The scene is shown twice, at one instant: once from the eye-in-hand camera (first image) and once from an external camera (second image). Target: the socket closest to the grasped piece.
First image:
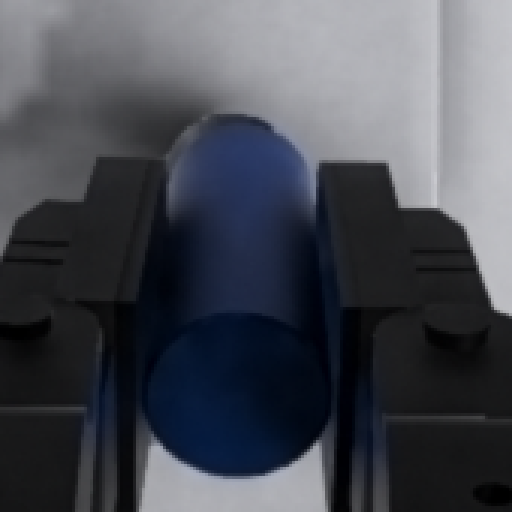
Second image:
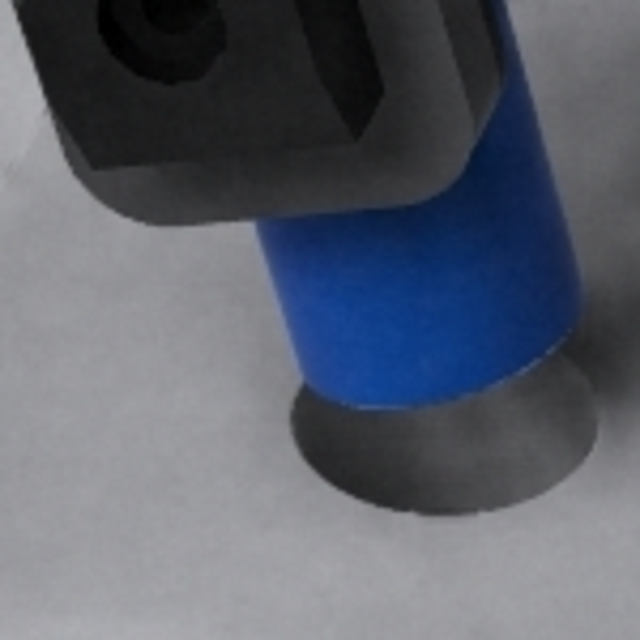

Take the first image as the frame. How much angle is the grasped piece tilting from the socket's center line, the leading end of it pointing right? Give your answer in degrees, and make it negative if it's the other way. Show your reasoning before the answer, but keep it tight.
Leading end at [241, 190]
30 mm back along its center line: [239, 303]
If it were straight, that would be at [261, 219]
The difference has a component of 20.6 px left
At about 10.59 px/mm, that's 20.6 / 10.59 = 1.9 mm
Its rear end leans asin(1.9 / 30) = 4° that way, so its leading end points right
=> +4
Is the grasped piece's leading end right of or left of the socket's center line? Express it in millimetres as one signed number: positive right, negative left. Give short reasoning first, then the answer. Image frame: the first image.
Leading end at [241, 190], socket at [232, 186]
Gap along the axis ≈ 6.2 mm
Pushed straight in, it lands at [238, 185]
Its miss has a component of 5.9 px right
Scale that way ≈ 8.57 px/mm
Offset = 5.9 / 8.57 = 0.7 mm
=> +0.7
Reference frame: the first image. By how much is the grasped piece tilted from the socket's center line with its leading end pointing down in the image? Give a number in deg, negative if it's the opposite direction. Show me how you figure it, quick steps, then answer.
Leading end at [241, 190]
30 mm back along its center line: [239, 303]
If it were straight, that would be at [261, 219]
The difference has a component of 86.4 px down in the image
At about 10.45 px/mm, that's 86.4 / 10.45 = 8.3 mm
Its rear end leans asin(8.3 / 30) = 16° that way, so its leading end points up in the image
=> -16
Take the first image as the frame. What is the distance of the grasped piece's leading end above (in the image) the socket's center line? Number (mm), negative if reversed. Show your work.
Leading end at [241, 190], socket at [232, 186]
Gap along the axis ≈ 6.2 mm
Pushed straight in, it lands at [238, 185]
Its miss has a component of 0.4 px up in the image
Scale that way ≈ 8.52 px/mm
Offset = 0.4 / 8.52 = 0.0 mm
=> 0.0
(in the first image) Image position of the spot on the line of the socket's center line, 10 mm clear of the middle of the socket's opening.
[237, 193]
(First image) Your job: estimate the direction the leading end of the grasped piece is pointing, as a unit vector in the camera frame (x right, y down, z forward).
[0.04, -0.22, 0.98]
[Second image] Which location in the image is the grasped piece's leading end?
[443, 332]
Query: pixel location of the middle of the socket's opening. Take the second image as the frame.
[446, 414]
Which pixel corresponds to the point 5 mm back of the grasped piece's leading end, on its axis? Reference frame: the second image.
[420, 254]
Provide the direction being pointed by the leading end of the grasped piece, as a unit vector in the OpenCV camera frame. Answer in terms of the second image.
[0.23, 0.88, 0.41]
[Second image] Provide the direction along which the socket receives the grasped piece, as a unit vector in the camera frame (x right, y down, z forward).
[-0.02, 0.85, 0.53]
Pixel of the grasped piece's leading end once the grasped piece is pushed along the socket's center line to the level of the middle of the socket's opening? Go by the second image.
[443, 422]
